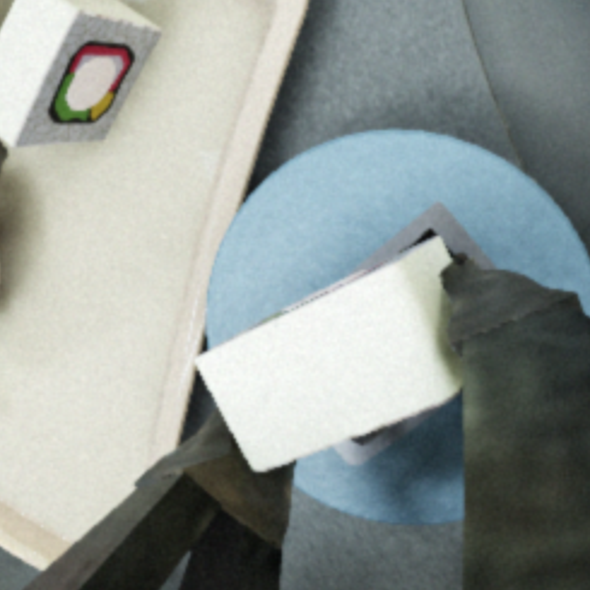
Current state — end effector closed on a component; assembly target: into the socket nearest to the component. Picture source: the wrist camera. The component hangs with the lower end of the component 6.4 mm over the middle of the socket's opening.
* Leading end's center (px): [379, 322]
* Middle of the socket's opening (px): [392, 343]
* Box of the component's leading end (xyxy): [280, 233, 487, 402]
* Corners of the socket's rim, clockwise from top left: [278, 354], [428, 224], [517, 332], [360, 449]
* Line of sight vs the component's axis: 21°
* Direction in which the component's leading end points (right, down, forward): [0.30, -0.27, 0.91]
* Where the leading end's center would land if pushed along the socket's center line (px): [386, 315]
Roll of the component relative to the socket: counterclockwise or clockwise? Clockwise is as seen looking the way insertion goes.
Clockwise
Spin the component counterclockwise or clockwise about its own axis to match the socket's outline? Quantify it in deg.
Counterclockwise, 15°
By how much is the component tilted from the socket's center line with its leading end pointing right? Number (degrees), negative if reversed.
+3
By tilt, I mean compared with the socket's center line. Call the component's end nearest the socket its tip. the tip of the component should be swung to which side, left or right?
left
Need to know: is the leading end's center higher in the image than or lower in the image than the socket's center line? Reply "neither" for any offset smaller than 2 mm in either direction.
Higher
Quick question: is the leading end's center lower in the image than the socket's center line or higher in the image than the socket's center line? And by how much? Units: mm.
Higher, 6.0 mm
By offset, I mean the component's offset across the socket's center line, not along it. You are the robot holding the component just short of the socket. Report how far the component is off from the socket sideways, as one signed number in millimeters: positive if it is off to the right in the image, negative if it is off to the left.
-1.3 mm
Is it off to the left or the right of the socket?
left
